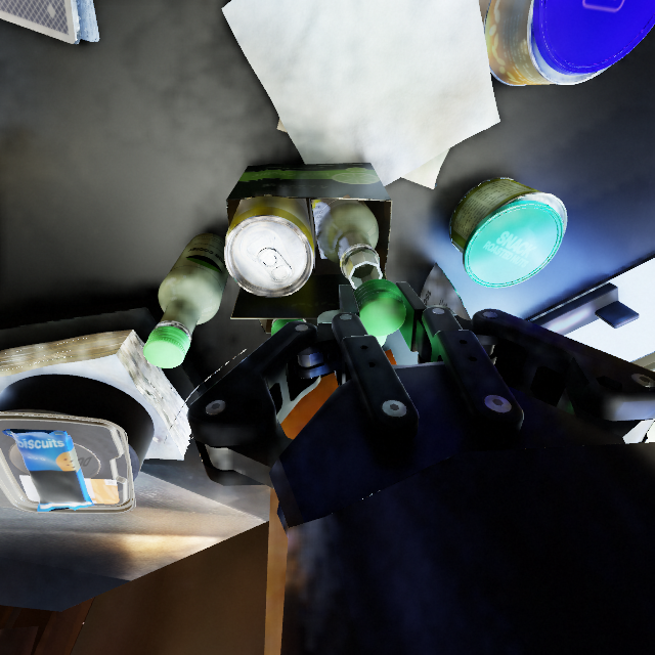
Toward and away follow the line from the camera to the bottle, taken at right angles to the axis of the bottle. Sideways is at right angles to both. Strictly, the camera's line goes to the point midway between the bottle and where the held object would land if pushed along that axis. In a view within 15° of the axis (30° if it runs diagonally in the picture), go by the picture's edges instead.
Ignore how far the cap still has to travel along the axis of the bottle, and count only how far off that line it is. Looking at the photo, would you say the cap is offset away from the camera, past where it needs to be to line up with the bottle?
No

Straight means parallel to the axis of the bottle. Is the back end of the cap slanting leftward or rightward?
It slants leftward.

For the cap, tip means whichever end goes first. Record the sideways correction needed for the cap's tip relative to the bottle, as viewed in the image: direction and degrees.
Left, 4°

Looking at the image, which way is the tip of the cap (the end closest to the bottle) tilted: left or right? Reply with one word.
right
